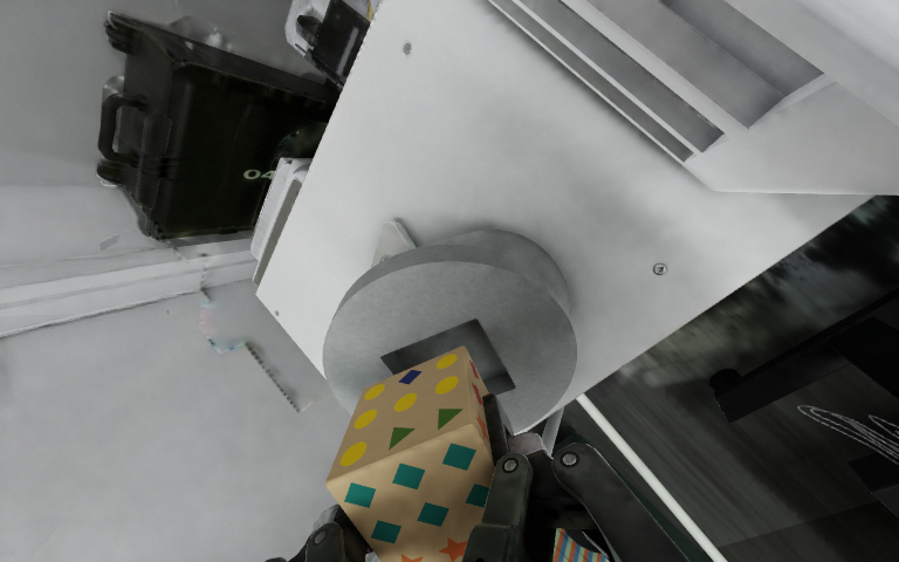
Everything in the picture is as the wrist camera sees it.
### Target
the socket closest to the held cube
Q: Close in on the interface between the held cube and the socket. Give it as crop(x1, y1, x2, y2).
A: crop(210, 172, 600, 562)
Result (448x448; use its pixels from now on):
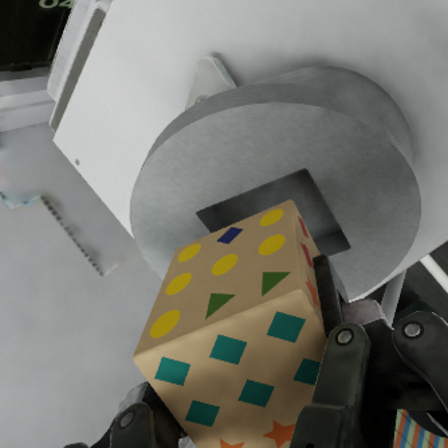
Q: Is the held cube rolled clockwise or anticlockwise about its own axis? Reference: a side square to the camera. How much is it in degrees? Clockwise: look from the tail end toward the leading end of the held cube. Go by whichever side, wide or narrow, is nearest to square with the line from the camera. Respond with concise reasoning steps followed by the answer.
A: Across its leading end, its midline runs from (205, 296) to (318, 249)
Square to the camera, that would run from (197, 271) to (323, 275)
So it's rolled about 28° anticlockwise
=> 28 degrees anticlockwise
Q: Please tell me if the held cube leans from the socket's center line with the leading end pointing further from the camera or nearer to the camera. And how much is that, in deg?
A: 15 degrees further
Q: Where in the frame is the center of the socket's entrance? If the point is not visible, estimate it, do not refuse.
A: (276, 231)
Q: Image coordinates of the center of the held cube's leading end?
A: (261, 273)
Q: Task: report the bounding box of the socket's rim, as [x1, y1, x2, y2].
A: [194, 167, 352, 282]
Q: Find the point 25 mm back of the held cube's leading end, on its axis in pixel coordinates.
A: (259, 314)
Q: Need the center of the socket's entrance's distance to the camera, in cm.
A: 20.6 cm
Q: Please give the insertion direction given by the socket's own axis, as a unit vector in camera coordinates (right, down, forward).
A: [-0.02, -0.51, 0.86]
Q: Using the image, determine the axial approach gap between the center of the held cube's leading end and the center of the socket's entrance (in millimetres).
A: 25.8
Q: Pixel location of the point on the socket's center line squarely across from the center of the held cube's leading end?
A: (277, 273)
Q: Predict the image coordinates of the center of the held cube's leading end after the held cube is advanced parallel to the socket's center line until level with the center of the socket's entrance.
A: (261, 231)
